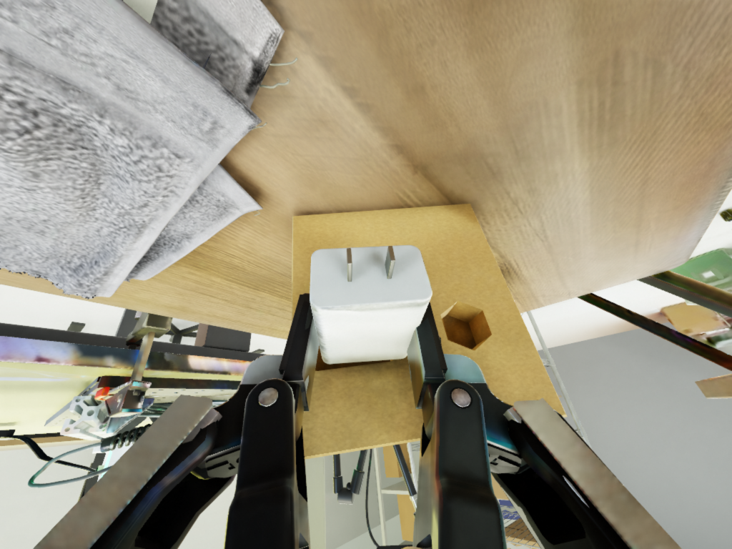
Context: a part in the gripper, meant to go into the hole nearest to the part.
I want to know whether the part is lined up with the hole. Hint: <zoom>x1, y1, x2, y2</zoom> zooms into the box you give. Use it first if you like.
<zoom>240, 200, 470, 430</zoom>
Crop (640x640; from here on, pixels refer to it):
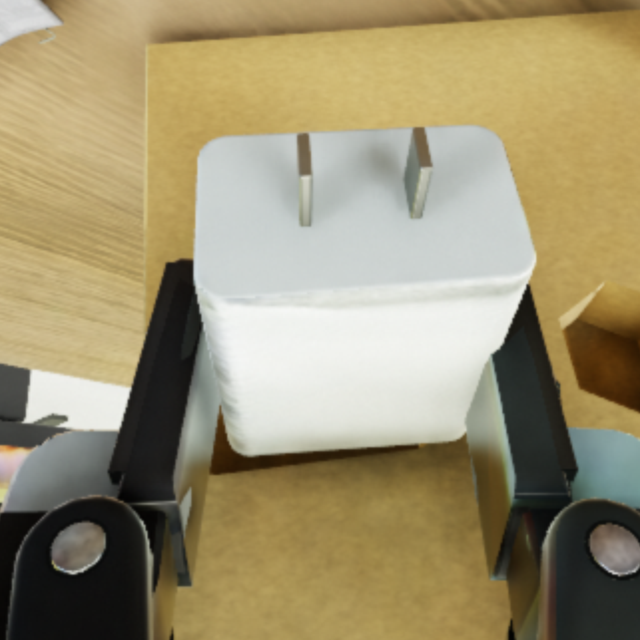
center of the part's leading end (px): (344, 379)
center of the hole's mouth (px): (308, 383)
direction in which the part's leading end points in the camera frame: [-0.03, 0.61, 0.79]
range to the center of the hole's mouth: 12.9 cm
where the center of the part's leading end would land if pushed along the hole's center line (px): (343, 387)
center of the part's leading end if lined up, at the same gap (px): (308, 375)
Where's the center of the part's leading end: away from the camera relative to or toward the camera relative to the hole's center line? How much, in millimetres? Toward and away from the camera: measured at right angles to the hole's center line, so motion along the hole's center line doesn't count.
0 mm
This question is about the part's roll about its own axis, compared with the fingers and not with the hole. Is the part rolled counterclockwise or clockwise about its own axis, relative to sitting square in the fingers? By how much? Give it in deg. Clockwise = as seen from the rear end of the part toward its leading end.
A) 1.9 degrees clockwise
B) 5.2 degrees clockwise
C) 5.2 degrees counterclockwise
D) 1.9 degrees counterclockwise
C
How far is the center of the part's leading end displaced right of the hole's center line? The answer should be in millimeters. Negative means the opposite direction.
+6
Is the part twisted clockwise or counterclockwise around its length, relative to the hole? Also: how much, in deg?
2.9 degrees clockwise
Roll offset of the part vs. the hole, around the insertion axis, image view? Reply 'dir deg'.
cw 2.9
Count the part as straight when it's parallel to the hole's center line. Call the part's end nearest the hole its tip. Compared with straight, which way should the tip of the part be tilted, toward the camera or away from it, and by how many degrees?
Away from the camera, 6.7°
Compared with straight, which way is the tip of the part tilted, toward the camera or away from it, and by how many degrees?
Toward the camera, 6.7°
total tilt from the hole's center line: 6.7 degrees
